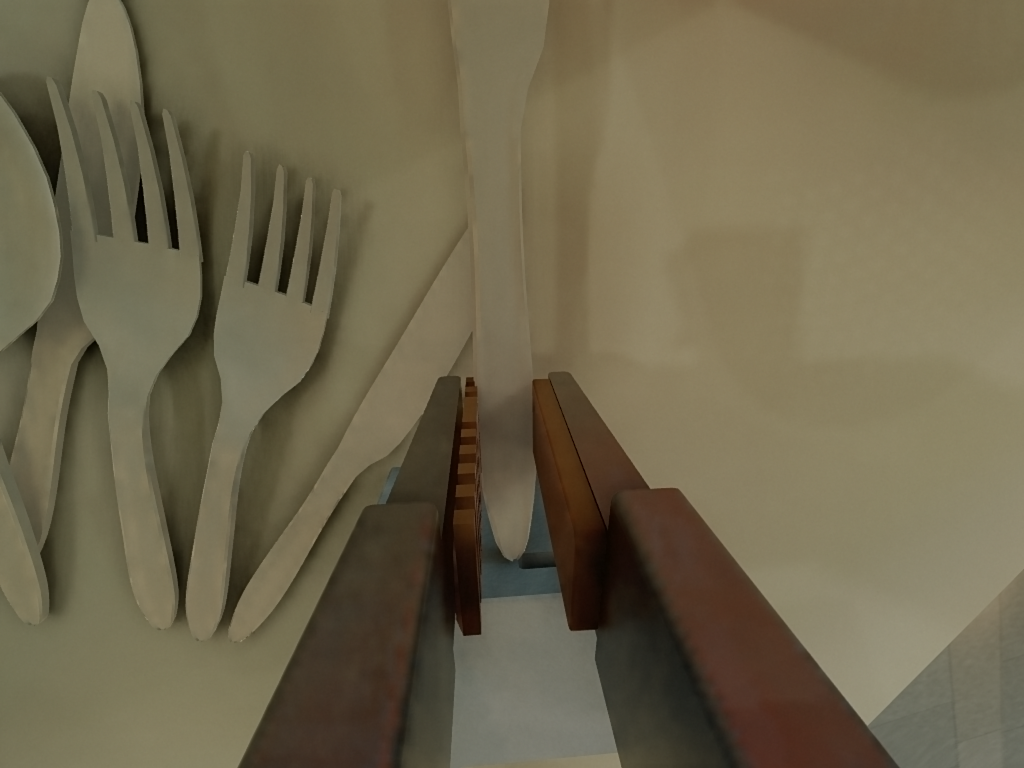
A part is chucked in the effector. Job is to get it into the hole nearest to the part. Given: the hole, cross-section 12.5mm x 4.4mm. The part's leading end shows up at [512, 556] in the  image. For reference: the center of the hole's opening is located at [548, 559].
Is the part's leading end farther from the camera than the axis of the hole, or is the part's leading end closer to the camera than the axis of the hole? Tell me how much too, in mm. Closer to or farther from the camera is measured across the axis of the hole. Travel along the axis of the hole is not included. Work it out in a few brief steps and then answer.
Leading end at [512, 556], hole at [548, 559]
Gap along the axis ≈ 0.6 mm
Pushed straight in, it lands at [513, 558]
Its miss has a component of 1.1 px farther from the camera
Scale that way ≈ 3.6 px/mm
Offset = 1.1 / 3.6 = 0.3 mm
Final answer: 0.3 mm farther

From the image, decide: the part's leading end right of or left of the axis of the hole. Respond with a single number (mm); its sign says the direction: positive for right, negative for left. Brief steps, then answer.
Leading end at [512, 556], hole at [548, 559]
Gap along the axis ≈ 0.6 mm
Pushed straight in, it lands at [513, 558]
Its miss has a component of 35.6 px left
Scale that way ≈ 4.87 px/mm
Offset = 35.6 / 4.87 = 7.3 mm
Final answer: -7.3

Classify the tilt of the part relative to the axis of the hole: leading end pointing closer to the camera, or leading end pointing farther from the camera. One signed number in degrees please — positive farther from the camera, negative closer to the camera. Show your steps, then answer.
Leading end at [512, 556]
50 mm back along its center line: [499, 314]
If it were straight, that would be at [502, 314]
The difference has a component of 0.4 px farther from the camera
At about 1.16 px/mm, that's 0.4 / 1.16 = 0.3 mm
Its back end leans asin(0.3 / 50) = 0° that way
Final answer: 0

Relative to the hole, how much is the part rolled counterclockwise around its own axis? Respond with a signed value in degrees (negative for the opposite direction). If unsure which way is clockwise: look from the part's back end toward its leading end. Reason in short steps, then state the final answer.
Across its leading end, its midline runs from [502, 559] to [522, 552]
Matched to the hole, that would run from [502, 557] to [523, 555]
So it's rolled about 19° counterclockwise
Final answer: 19

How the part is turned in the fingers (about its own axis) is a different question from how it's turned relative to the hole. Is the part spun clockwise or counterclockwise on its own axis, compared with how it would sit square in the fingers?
counterclockwise

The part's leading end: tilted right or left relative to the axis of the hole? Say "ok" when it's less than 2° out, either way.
ok
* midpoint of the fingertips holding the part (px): [505, 413]
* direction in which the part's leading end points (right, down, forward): [0.04, 0.94, 0.34]
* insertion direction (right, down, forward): [0.03, 0.94, 0.34]
